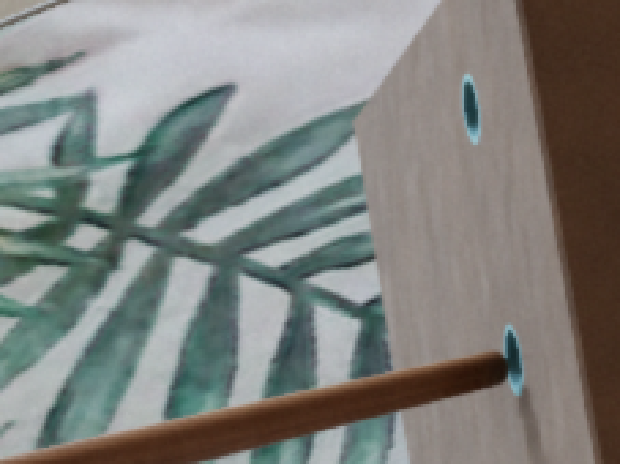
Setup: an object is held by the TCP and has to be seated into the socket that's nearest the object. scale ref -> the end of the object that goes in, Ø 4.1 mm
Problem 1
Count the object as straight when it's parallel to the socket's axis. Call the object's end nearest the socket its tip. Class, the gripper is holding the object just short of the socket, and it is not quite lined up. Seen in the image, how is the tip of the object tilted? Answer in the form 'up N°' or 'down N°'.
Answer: up 5°
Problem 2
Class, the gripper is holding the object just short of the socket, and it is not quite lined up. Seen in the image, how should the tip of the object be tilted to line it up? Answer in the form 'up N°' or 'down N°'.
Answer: down 5°
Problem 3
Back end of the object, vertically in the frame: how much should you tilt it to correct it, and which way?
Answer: 5°, up
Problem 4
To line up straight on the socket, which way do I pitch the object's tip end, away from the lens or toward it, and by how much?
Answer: Toward the lens, 11°
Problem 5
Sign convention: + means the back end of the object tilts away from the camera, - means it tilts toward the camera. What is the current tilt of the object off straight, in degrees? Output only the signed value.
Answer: -11
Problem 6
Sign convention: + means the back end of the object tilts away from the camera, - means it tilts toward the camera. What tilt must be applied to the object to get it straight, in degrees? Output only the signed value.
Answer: +11
